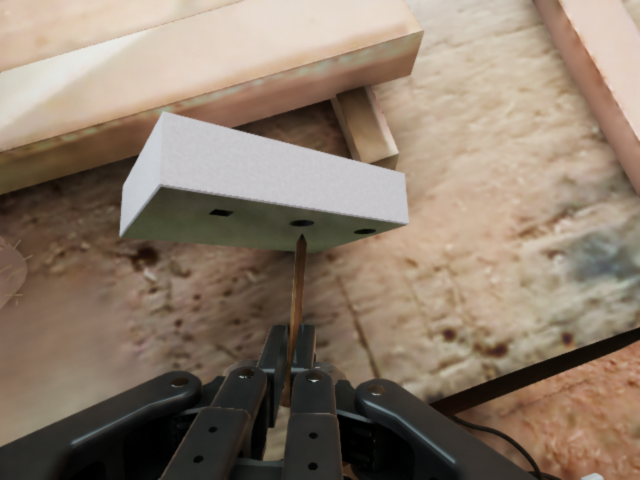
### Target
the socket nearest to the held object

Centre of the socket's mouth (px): (301, 223)
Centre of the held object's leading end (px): (302, 233)
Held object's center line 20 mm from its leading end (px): (298, 280)
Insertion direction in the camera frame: [-0.04, -0.98, 0.21]
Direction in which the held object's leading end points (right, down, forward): [0.07, -0.99, 0.09]
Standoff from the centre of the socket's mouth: 2.7 mm
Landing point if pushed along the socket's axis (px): (302, 226)
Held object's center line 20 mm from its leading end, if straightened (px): (303, 280)

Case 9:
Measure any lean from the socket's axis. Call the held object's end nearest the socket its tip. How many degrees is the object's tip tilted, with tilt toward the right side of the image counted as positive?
6°

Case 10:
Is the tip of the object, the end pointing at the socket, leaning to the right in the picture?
Yes

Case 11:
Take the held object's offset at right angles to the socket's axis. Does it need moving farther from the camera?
No.

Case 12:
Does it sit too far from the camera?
Yes.

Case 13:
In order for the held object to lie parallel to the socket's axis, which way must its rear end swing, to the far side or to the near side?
Near side

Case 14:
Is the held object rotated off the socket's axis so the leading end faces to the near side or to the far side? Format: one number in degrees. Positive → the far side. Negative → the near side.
-7
